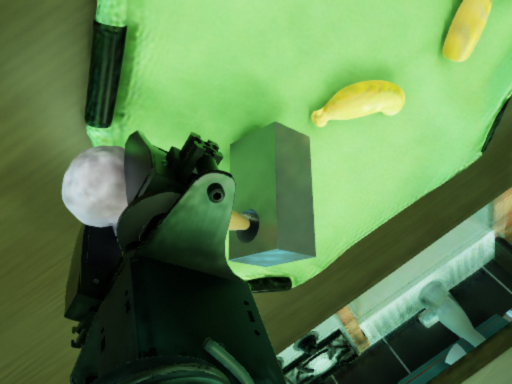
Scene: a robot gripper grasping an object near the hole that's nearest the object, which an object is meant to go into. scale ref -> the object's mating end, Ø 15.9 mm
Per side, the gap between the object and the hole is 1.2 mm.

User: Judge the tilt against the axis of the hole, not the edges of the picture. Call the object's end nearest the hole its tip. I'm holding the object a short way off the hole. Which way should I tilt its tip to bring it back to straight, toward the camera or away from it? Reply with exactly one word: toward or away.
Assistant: away

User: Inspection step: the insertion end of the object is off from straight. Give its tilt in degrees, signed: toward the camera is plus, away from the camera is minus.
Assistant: 4°

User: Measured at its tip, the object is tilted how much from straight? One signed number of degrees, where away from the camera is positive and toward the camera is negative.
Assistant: -4°

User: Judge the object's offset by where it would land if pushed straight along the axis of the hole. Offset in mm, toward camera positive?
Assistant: 3.6 mm
